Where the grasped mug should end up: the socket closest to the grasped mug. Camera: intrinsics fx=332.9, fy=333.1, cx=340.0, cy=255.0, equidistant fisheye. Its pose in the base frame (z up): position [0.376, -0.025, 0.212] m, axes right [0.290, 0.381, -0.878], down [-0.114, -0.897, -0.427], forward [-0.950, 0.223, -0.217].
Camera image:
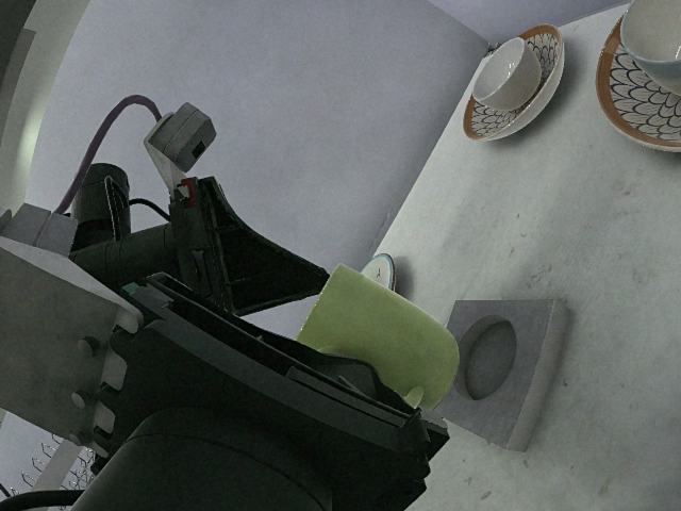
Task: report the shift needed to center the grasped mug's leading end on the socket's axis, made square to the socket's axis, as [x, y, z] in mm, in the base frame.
[-9.8, 29.3, 0.0]
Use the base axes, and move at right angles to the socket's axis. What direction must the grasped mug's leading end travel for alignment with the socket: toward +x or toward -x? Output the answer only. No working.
-x
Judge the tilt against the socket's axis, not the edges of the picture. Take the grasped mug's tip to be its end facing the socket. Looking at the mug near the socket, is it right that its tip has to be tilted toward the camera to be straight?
No
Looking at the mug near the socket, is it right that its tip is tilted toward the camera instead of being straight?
Yes
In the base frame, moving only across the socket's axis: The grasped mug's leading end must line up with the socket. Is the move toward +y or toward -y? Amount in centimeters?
2.9 cm +y
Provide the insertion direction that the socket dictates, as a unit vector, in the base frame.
[0.00, 0.00, -1.00]
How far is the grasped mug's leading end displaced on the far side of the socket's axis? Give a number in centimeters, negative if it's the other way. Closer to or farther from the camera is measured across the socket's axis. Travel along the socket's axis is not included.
-1.1
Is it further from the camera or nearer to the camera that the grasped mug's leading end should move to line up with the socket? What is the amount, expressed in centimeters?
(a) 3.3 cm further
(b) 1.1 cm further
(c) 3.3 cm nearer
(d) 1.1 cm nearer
b
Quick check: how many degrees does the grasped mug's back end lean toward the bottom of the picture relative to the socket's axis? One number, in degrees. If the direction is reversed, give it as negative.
-5
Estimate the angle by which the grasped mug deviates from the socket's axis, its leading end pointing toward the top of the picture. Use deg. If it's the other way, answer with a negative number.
-5
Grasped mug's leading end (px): [437, 380]
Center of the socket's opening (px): [481, 356]
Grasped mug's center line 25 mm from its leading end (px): [408, 365]
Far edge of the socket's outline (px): [456, 349]
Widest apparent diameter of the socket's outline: 91 px
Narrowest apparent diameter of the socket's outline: 58 px
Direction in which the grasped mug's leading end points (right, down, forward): [0.88, 0.48, -0.05]
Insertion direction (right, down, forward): [0.88, 0.43, 0.22]
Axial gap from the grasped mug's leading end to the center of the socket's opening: 4.2 cm
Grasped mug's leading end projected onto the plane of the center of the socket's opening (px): [477, 393]
